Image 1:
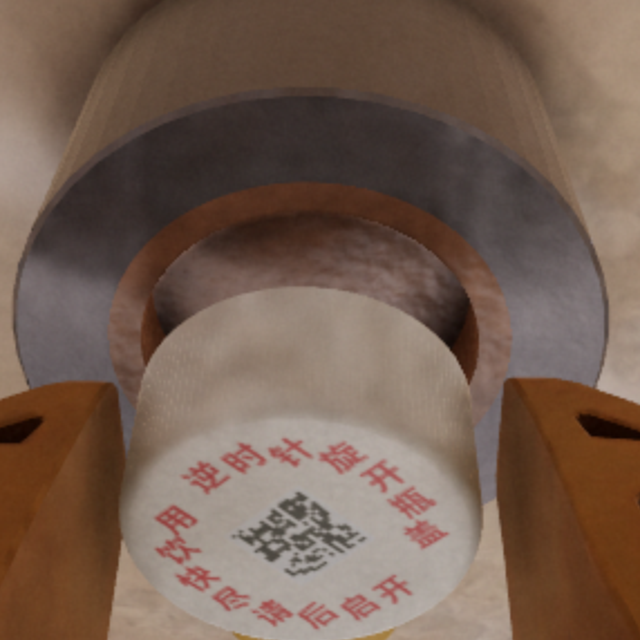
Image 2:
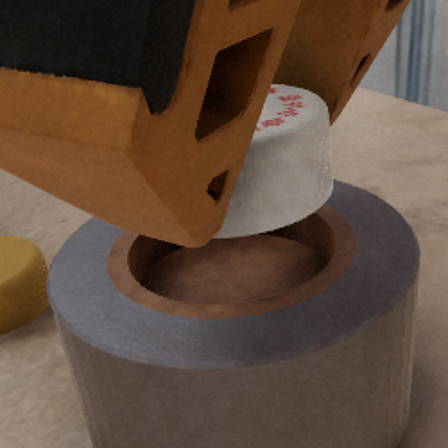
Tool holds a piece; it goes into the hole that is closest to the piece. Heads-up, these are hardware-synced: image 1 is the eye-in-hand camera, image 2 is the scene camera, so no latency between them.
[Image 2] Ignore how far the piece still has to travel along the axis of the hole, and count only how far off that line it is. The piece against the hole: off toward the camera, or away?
toward the camera
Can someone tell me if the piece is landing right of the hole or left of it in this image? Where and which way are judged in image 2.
It's landing right of it.
